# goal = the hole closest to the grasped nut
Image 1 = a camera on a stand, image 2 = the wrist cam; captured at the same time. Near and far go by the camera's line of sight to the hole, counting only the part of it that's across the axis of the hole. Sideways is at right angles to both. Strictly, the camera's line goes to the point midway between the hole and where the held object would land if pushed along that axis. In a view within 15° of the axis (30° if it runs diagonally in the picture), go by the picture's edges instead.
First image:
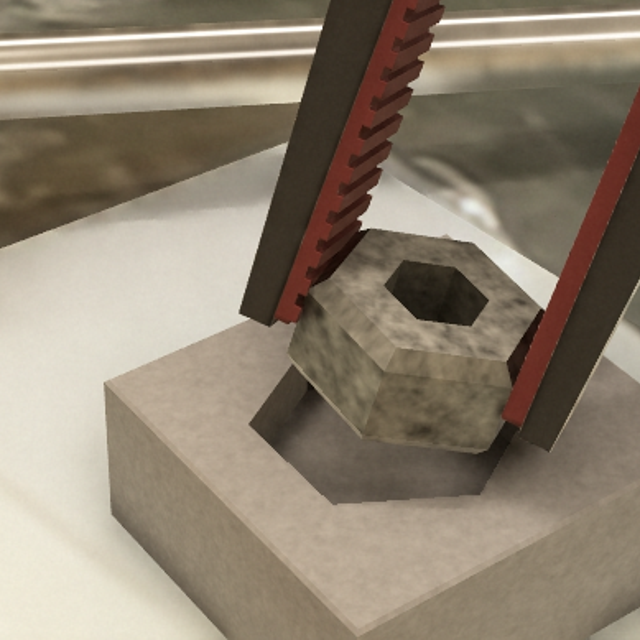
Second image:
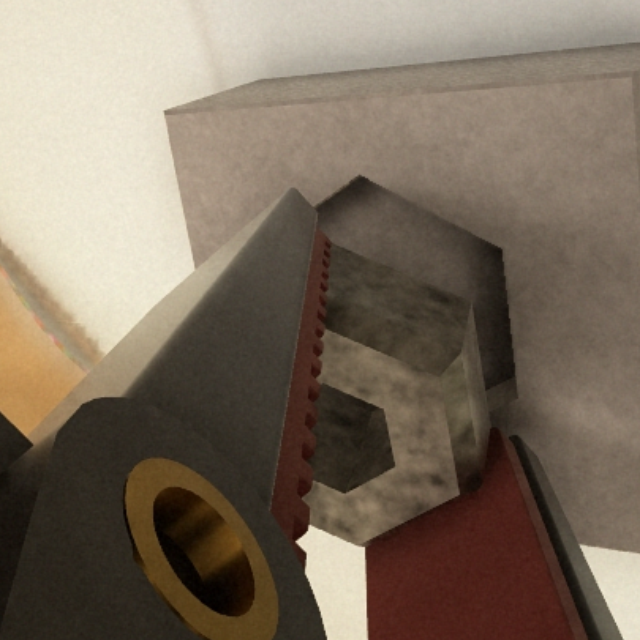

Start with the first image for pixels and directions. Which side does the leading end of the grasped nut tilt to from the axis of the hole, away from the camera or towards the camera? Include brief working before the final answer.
If it were straight, the grasped nut would be seen about 50° from end-on
It's seen about 53° from end-on
Its tail end leans 53 - 50 = 3° away from the camera, so its leading end points towards the camera
Answer: Towards

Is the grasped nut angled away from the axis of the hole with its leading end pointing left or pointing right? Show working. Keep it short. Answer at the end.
Leading end at [405, 379]
10 mm back along its center line: [425, 324]
If it were straight, that would be at [408, 323]
The difference has a component of 16.8 px right
At about 7.37 px/mm, that's 16.8 / 7.37 = 2.3 mm
Its tail end leans asin(2.3 / 10) = 13° that way, so its leading end points left
Answer: Left

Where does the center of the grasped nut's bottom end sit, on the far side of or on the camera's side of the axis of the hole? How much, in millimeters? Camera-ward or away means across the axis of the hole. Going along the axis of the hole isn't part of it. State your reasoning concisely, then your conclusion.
The first image: leading end at [405, 379], hole at [390, 415]
The second image: leading end at [361, 362], hole at [380, 319]
Let g be the gap along the axis, d the offset away from the first image's camera, and s the offset to the right in the first image
s ≈ 1.9 mm
In the first image it looks 5.1 mm out along the axis: 0.76 g + 0.66 d = 5.1
In the second image it looks 5.4 mm out along the axis: 0.56 g - 0.82 d - 0.12 s = 5.4
Solving: g = 8.0 mm, d = -1.4 mm
Answer: 1.4 mm to the camera's side
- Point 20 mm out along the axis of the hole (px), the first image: [396, 304]
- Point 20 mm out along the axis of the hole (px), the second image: [310, 389]
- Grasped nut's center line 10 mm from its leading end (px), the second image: [343, 409]
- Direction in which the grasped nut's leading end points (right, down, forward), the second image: [0.23, -0.39, 0.89]
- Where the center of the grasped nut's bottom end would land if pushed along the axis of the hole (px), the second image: [386, 336]
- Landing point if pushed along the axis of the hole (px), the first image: [403, 422]

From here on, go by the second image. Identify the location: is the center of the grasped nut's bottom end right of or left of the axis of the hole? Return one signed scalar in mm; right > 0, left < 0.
2.0
